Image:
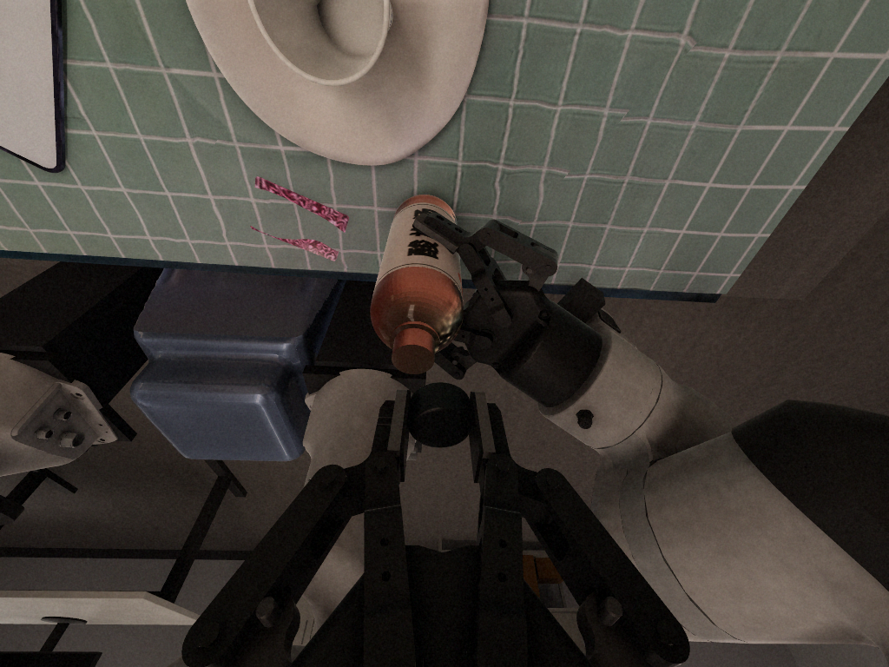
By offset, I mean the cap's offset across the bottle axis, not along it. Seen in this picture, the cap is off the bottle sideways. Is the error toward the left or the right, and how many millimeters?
Toward the right, 16 mm

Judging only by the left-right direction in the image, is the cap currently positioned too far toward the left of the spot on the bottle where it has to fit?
No

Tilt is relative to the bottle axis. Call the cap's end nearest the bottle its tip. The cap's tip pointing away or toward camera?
away

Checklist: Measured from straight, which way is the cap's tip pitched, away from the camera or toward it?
The tip is pitched 7° away from the camera.

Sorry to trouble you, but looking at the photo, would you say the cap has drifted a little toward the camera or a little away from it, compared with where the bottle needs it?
toward

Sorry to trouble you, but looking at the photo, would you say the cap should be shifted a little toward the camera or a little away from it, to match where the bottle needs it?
away

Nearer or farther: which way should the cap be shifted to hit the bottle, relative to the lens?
Farther
